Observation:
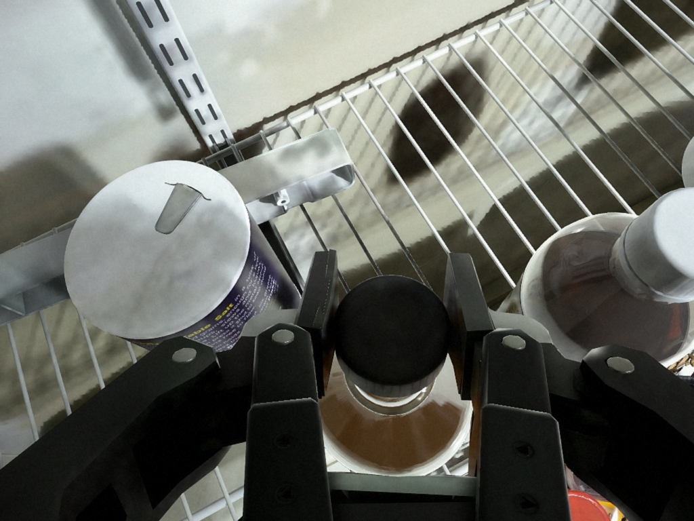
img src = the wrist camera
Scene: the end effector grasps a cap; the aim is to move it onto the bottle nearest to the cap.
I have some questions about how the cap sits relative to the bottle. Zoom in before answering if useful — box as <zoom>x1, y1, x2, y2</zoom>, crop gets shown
<zoom>300, 250, 510, 460</zoom>
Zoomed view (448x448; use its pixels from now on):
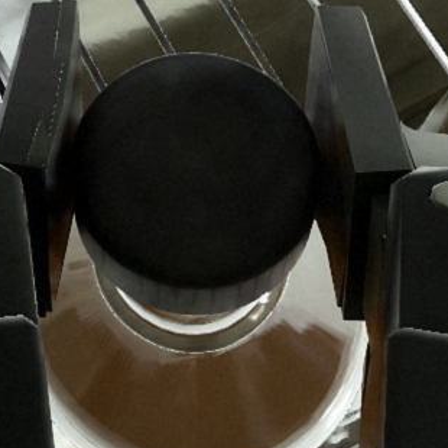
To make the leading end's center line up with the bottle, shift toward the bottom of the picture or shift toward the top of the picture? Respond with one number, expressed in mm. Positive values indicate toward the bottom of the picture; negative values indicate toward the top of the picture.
2.1
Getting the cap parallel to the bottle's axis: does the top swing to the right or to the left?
left
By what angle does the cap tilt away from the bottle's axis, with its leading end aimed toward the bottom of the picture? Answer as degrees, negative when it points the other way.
8.1
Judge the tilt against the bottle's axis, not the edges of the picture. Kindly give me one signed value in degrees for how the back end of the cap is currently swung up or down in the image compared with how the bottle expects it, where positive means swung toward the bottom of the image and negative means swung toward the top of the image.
-8.1°
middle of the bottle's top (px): [191, 233]
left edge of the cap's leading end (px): [73, 196]
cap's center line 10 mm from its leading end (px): [195, 165]
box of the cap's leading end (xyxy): [73, 88, 312, 316]
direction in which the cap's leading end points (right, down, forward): [0.05, 0.50, 0.87]
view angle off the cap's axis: 20.8 degrees
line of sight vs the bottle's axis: 10.7 degrees
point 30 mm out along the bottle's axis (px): [191, 182]
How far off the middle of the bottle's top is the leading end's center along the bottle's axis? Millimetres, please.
Can't tell exactly from nearly end-on: about 11 to 27 mm. A look from the side would help.
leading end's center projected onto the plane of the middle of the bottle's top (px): [192, 217]
